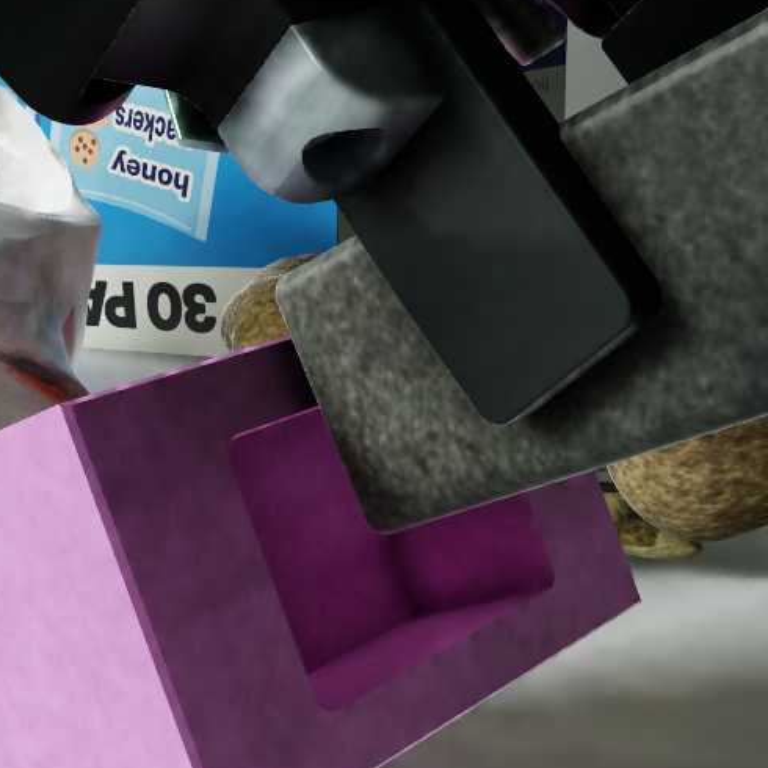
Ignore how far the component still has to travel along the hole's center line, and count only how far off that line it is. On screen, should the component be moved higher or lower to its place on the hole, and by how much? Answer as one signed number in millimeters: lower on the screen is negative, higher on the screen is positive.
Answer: -16 mm
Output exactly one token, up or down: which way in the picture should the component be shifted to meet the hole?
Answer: down
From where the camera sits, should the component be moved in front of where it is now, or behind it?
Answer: in front
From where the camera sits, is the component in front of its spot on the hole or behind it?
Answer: behind
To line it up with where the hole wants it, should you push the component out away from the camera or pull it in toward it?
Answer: Pull in
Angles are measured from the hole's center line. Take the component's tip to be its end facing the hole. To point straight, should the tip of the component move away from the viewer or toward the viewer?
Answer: toward
